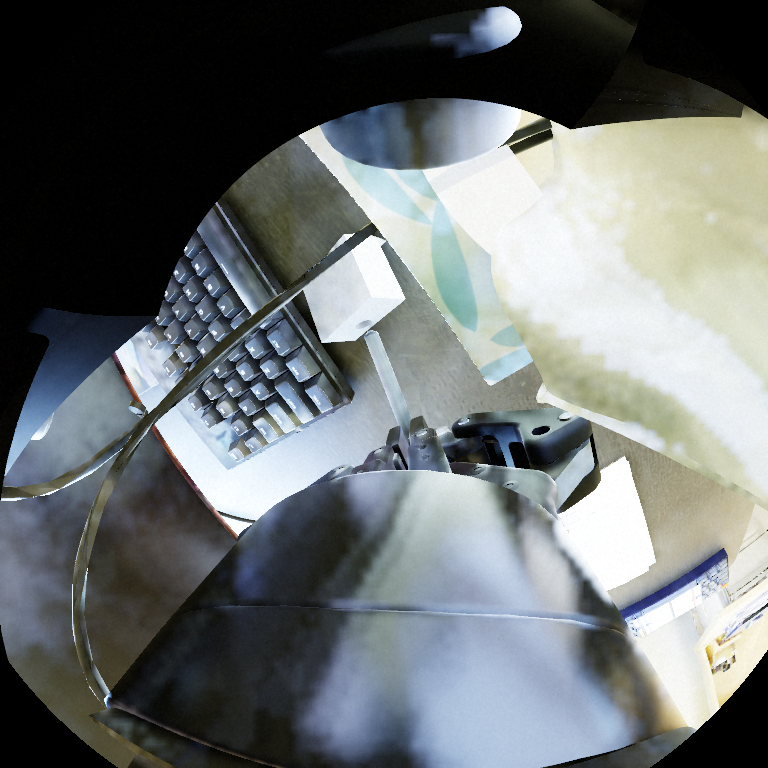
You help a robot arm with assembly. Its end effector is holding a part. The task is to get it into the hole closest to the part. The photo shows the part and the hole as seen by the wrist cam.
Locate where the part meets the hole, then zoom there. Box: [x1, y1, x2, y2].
[310, 280, 410, 380]
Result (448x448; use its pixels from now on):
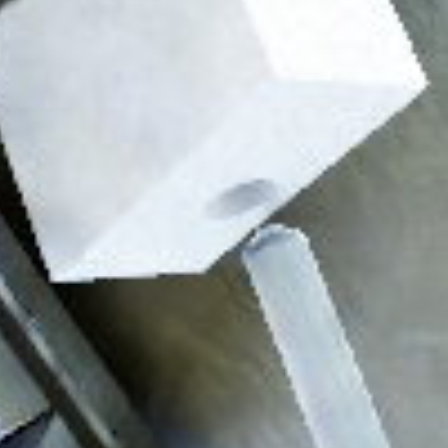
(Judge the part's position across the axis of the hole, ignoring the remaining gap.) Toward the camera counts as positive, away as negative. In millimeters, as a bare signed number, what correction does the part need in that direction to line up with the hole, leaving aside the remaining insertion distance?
9
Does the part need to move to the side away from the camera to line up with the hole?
No
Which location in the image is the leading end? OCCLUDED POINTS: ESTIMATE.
(266, 229)
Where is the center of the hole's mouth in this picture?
(240, 199)
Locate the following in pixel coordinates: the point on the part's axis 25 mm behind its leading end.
(334, 400)
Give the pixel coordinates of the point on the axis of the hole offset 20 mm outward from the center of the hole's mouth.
(297, 340)
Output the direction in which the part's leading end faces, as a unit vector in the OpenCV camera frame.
[-0.36, -0.92, 0.17]
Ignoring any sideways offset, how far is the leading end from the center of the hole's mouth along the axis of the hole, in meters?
0.002 m
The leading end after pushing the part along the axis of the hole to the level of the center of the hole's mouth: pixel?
(261, 217)
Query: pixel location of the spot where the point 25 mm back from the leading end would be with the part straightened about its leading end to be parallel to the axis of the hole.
(336, 399)
